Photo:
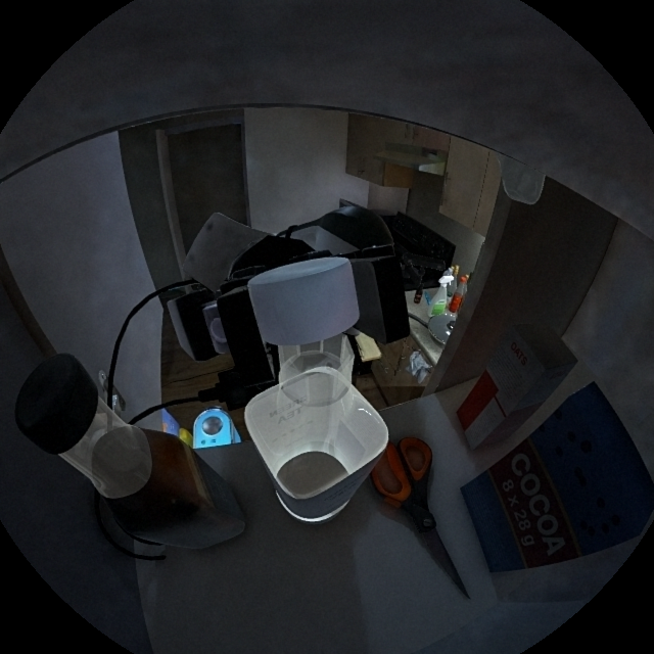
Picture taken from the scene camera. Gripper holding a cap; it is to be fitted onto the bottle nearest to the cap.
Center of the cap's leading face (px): (310, 322)
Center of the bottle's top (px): (315, 349)
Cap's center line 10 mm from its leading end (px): (302, 290)
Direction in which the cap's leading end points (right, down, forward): [0.19, 0.91, 0.37]
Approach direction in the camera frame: [-0.03, 0.76, 0.65]
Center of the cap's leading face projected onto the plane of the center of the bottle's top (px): (310, 343)
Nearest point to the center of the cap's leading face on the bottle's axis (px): (315, 327)

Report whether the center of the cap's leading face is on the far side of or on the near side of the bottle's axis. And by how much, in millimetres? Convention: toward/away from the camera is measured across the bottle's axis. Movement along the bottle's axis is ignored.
2.4 mm to the far side

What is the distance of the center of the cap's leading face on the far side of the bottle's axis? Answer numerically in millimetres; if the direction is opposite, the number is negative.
2.4

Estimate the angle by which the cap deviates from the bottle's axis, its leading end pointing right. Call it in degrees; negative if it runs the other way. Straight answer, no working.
12

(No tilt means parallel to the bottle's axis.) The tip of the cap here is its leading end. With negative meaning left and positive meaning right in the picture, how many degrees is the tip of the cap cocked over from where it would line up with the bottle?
12°

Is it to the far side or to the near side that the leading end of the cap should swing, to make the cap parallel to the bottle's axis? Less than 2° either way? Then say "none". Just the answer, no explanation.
Far side

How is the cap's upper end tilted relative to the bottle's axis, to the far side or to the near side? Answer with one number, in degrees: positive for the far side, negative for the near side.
19
